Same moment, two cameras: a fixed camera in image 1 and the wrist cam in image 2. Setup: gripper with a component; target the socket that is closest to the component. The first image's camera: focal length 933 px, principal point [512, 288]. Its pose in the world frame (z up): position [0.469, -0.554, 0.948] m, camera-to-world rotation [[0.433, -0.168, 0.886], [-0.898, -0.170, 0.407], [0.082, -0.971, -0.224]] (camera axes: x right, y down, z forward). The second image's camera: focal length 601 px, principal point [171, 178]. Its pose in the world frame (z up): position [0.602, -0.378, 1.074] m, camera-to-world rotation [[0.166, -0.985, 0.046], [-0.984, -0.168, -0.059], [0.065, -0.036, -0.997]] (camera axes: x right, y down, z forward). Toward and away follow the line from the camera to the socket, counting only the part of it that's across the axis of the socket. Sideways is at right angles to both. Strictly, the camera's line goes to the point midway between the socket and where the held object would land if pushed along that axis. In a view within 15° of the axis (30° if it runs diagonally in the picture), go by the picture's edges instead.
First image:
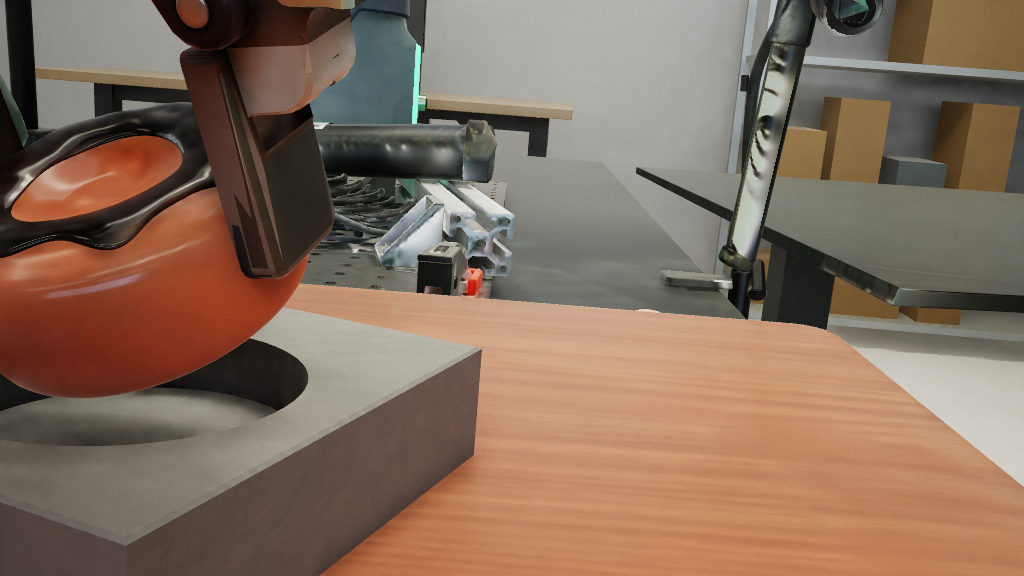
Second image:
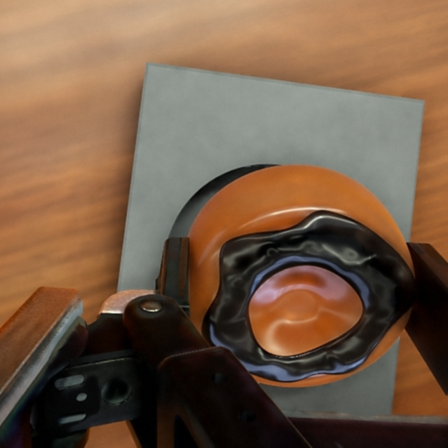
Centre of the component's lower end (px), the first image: [158, 290]
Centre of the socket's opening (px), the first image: [127, 375]
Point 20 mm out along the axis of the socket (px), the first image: [126, 269]
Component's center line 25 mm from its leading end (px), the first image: [100, 176]
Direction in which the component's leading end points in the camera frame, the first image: [0.16, 0.77, 0.62]
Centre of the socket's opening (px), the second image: [267, 268]
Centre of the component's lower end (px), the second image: [287, 254]
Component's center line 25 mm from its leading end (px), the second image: [300, 309]
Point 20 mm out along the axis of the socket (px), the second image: [284, 276]
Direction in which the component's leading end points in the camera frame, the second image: [0.04, -0.44, 0.90]
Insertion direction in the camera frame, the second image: [-0.07, 0.04, 1.00]
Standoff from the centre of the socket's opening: 15 mm
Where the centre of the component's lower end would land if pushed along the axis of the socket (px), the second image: [275, 249]
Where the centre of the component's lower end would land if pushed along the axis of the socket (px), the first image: [158, 369]
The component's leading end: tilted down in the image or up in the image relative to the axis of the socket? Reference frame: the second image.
Up
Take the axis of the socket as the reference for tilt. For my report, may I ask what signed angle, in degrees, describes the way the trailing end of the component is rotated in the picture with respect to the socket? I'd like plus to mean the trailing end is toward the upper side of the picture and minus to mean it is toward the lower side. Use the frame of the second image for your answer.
-28°
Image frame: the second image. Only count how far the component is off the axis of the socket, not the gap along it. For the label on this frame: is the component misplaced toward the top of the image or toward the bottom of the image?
Top
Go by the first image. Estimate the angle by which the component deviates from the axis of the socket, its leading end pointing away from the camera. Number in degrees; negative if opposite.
20
